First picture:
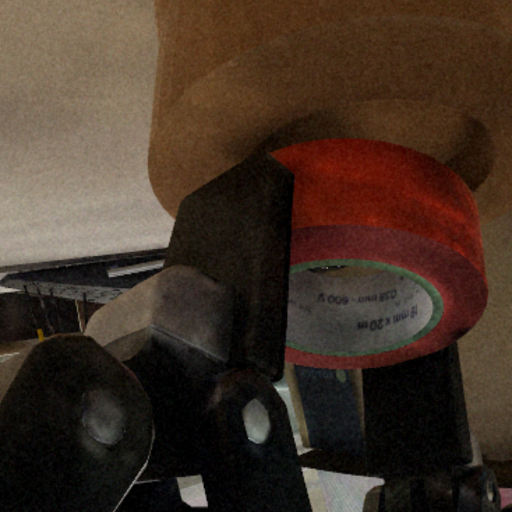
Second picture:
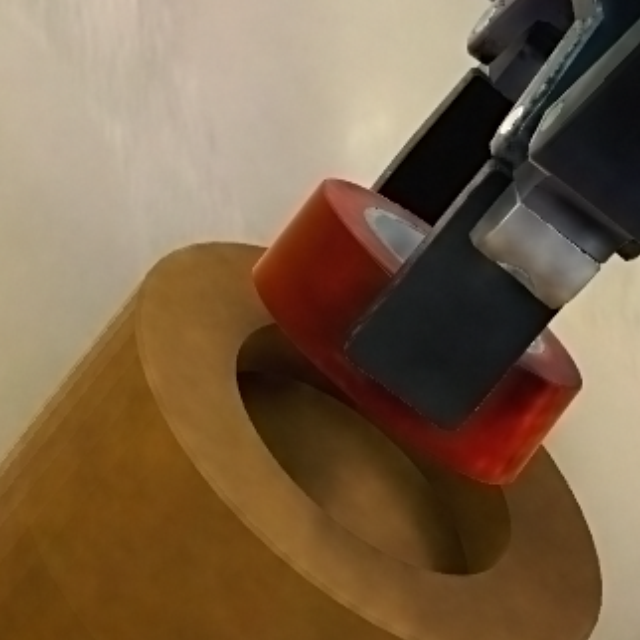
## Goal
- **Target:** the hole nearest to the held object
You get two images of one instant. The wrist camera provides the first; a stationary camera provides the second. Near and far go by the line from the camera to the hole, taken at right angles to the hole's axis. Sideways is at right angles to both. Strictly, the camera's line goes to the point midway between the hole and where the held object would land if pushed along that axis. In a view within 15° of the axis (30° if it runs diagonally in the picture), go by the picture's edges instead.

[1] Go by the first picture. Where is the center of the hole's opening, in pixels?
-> (370, 178)
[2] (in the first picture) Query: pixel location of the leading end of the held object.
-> (347, 231)
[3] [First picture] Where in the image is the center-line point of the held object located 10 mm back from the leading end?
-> (348, 272)
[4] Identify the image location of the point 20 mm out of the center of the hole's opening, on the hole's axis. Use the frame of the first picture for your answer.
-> (385, 269)
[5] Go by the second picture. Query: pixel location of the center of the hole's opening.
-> (375, 445)
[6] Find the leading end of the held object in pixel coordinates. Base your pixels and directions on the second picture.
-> (381, 375)
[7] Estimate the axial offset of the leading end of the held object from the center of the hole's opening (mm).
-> 10
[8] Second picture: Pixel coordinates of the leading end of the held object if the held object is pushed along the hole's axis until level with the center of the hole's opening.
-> (344, 418)
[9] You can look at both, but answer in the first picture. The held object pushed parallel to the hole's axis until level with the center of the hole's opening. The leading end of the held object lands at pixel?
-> (341, 187)
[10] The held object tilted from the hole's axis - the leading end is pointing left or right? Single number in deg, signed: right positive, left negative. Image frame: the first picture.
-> 5
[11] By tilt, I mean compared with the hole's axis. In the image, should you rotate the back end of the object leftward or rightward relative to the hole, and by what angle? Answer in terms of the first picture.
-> Rightward, 5°
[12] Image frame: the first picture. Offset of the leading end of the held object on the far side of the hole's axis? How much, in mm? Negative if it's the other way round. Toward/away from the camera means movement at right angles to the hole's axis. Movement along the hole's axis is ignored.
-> 2
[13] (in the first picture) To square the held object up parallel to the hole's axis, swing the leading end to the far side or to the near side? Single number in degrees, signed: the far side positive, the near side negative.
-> -14
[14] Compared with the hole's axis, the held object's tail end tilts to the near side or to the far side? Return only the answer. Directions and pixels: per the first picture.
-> near side
